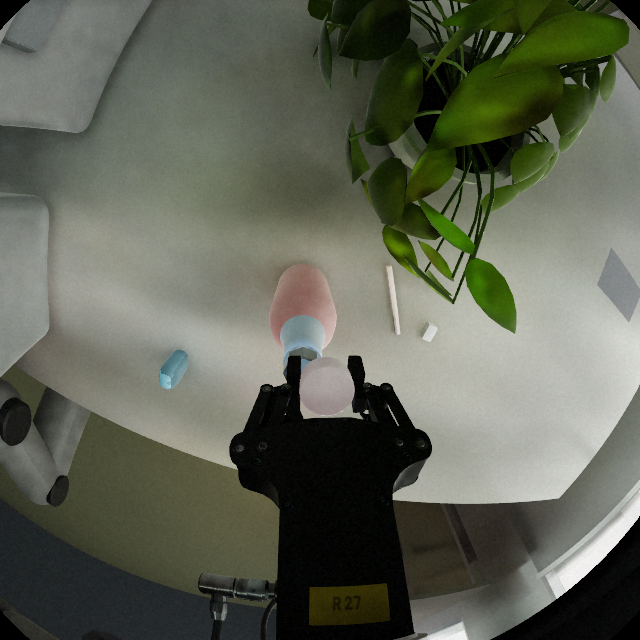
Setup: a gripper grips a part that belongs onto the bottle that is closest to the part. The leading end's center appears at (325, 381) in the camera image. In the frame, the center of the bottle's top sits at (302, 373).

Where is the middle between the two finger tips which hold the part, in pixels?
(324, 369)
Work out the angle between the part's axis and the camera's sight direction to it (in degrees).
22.6°
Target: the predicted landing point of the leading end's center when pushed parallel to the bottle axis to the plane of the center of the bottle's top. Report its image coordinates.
(324, 370)
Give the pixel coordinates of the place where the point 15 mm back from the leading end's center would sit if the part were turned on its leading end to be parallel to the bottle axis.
(327, 396)
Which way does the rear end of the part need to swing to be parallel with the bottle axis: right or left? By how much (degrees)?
Right, 0.2°
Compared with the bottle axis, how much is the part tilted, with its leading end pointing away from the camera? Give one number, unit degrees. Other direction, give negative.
+10.8
